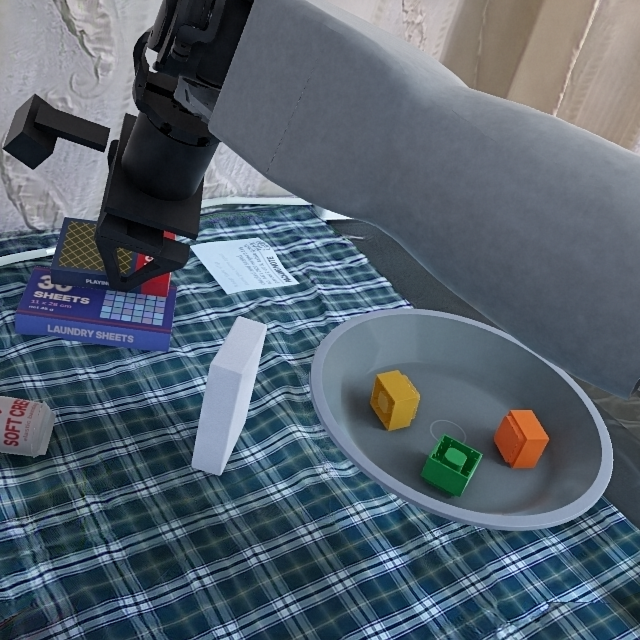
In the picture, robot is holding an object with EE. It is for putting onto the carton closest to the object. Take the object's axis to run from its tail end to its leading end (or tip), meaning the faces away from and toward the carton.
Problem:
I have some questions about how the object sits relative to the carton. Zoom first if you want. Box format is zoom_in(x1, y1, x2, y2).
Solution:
zoom_in(0, 130, 370, 500)
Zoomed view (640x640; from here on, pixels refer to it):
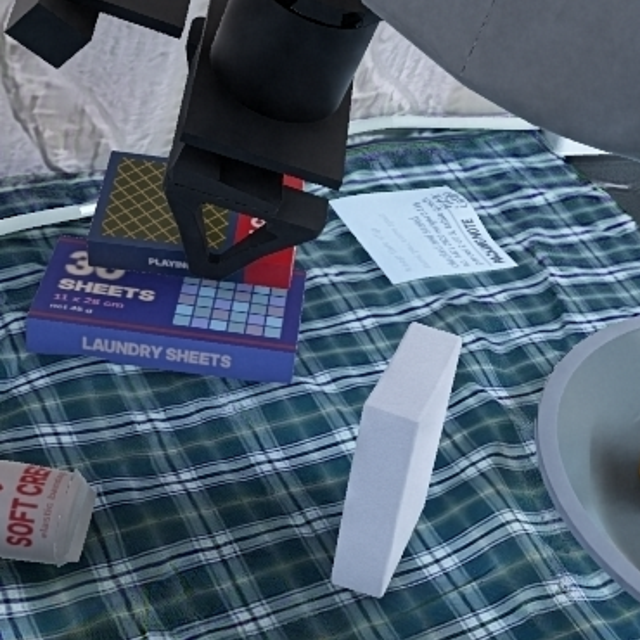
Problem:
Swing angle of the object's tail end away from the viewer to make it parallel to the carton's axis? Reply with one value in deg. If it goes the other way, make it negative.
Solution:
+13.4
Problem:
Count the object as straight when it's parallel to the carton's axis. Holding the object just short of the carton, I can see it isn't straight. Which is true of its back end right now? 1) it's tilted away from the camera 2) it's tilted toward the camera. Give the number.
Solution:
2
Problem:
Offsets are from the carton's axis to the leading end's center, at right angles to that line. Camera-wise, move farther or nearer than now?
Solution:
Nearer
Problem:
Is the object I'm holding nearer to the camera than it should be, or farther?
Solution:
It's farther than it should be.
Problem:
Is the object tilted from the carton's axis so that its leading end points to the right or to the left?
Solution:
Right
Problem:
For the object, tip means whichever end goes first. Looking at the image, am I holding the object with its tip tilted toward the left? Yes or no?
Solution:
No
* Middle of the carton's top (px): (174, 292)
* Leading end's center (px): (199, 232)
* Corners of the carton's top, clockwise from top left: (59, 233), (308, 269), (296, 354), (24, 317)
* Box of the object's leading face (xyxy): [87, 176, 301, 291]
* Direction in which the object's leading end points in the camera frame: [-0.20, 0.63, 0.75]
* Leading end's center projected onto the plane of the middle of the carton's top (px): (197, 254)
